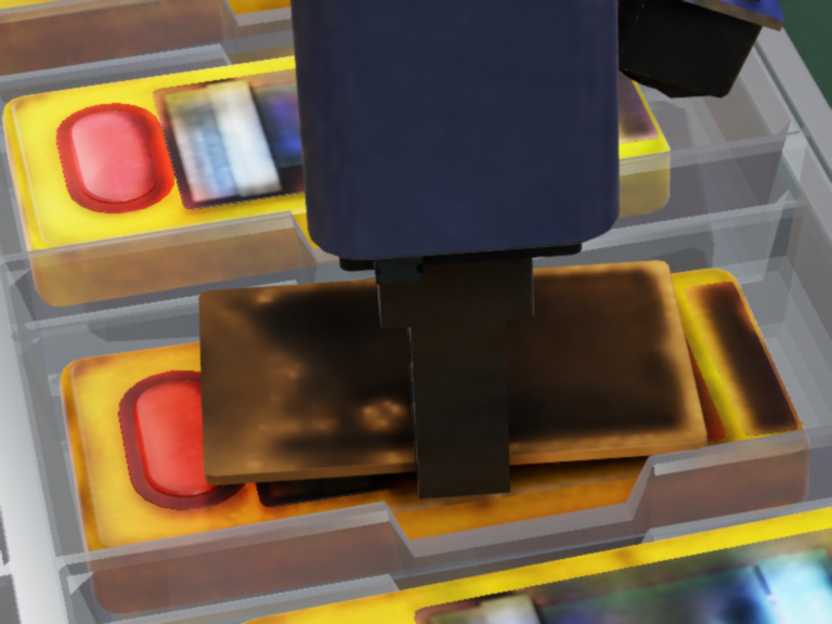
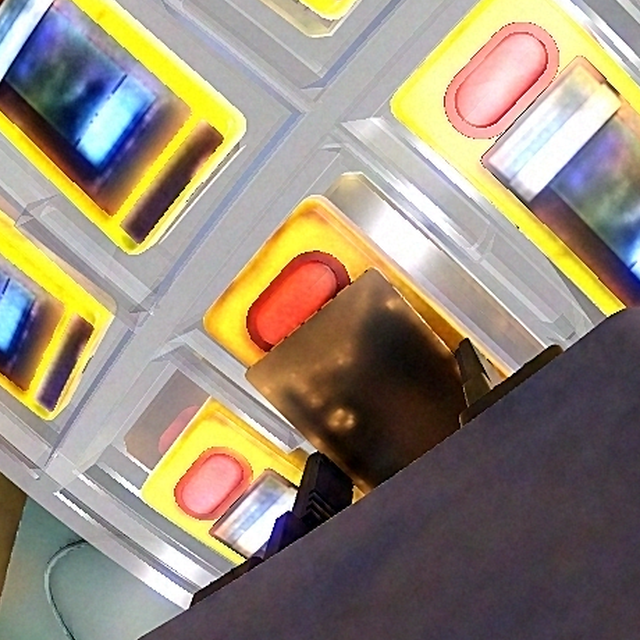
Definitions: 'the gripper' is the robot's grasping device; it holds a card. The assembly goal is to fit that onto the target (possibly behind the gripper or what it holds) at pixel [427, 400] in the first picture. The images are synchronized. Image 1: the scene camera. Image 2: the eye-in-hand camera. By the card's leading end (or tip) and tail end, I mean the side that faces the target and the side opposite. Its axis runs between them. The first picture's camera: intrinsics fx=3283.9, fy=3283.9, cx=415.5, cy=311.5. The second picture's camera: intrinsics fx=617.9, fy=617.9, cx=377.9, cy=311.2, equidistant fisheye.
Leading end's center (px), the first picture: (445, 372)
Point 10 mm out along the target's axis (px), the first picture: (425, 357)
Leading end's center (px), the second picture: (398, 418)
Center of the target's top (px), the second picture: (399, 393)
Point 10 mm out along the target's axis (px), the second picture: (399, 408)
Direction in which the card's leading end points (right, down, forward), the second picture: [0.03, -0.34, 0.94]
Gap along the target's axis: 9 mm
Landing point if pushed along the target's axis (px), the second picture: (398, 405)
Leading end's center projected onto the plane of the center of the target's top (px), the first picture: (446, 410)
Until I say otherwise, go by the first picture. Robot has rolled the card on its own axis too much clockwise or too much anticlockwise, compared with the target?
clockwise
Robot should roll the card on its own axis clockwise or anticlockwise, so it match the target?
anticlockwise
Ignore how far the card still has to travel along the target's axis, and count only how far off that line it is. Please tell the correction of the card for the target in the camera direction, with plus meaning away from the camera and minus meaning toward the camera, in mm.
+3 mm
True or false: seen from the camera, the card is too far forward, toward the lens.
True
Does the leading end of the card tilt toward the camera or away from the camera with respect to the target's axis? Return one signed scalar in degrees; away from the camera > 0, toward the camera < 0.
-1
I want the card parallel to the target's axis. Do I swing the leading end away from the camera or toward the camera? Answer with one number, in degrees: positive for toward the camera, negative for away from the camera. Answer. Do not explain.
-1
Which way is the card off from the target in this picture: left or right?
right
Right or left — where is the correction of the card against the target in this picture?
Left
